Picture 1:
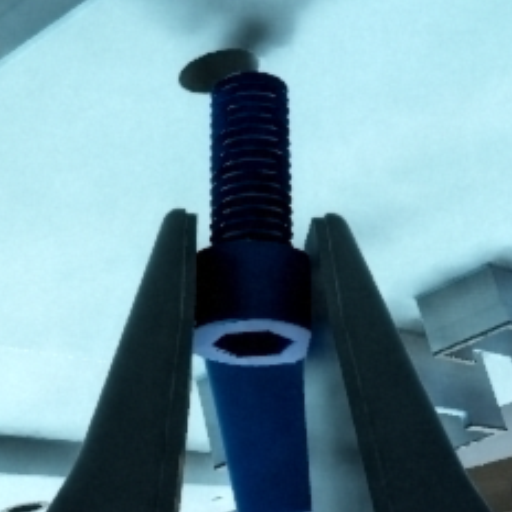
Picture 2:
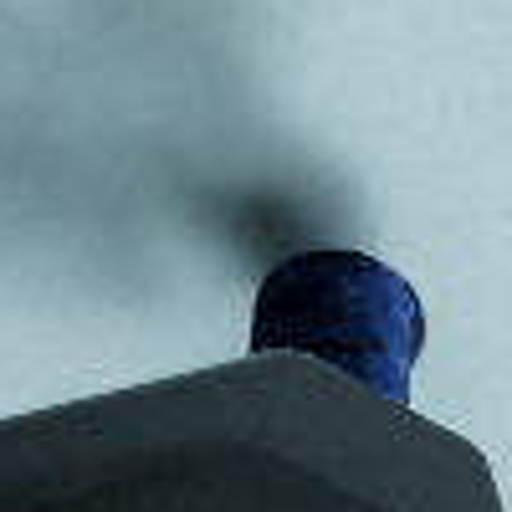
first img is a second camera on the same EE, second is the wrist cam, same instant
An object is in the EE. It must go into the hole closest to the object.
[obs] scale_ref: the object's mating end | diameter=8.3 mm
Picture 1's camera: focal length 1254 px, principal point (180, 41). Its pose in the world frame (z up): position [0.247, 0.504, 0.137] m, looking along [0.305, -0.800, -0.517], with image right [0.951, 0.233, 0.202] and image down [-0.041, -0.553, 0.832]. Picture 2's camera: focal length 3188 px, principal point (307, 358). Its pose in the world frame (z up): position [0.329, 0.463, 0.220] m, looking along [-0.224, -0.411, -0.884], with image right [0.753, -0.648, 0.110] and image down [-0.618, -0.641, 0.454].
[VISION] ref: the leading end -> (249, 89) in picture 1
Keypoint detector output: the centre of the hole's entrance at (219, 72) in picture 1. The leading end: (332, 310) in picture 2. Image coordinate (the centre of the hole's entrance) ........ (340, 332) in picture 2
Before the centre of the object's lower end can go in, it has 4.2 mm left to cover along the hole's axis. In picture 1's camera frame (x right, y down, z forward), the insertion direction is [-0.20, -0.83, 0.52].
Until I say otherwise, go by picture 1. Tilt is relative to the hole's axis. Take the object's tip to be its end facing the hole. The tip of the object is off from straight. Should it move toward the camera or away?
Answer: toward

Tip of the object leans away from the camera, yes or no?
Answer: Yes

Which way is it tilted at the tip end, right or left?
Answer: right

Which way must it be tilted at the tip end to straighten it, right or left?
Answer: left

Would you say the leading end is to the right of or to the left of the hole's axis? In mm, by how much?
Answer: 3 mm right

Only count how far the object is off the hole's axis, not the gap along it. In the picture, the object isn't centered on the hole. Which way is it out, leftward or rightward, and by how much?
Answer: Rightward, 3 mm

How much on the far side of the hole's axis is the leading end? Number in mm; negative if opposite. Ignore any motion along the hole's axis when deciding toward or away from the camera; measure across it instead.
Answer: -2

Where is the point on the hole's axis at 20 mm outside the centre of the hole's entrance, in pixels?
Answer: (262, 237)

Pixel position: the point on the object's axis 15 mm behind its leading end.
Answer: (249, 216)

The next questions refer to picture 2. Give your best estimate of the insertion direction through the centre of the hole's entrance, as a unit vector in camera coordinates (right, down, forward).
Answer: [-0.11, -0.45, 0.88]

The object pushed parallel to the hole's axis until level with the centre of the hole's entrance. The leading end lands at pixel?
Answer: (323, 275)

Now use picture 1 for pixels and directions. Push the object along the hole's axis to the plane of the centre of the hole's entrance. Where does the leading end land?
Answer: (240, 56)

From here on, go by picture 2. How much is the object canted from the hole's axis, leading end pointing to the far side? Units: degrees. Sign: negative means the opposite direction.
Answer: -7

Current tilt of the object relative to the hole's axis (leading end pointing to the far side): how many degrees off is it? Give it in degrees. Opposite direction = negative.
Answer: -7
